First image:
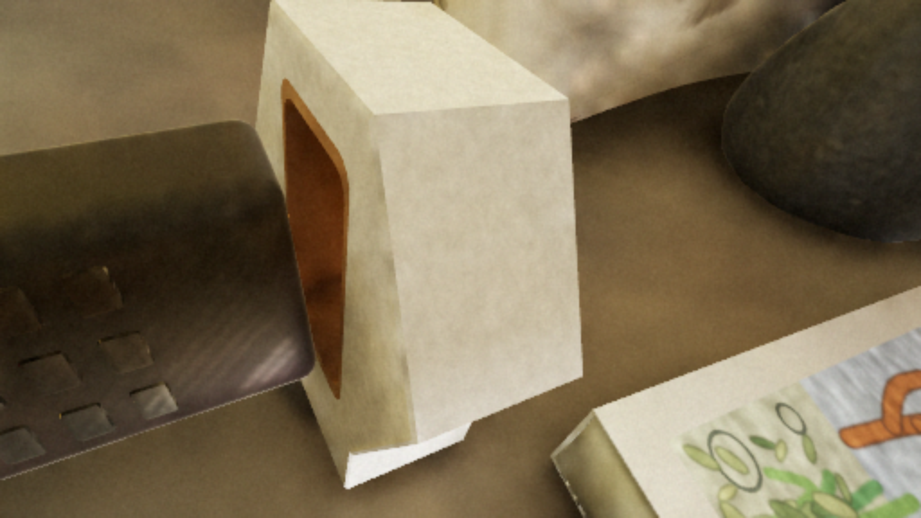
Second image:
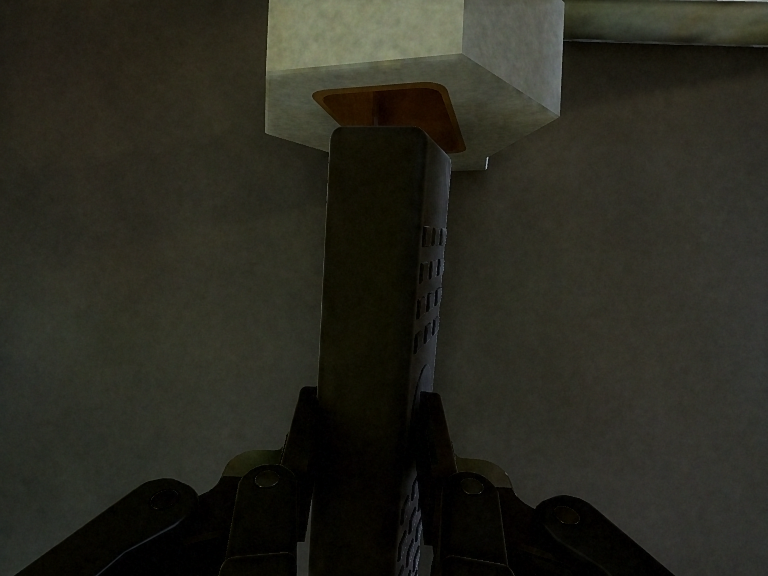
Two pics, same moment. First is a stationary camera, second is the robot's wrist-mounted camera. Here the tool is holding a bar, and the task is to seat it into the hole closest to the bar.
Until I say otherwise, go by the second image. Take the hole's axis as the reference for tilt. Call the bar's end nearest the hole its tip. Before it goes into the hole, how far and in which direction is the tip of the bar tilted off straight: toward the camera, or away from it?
7° toward the camera

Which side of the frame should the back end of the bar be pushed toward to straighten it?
Right

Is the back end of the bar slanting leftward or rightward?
It slants leftward.
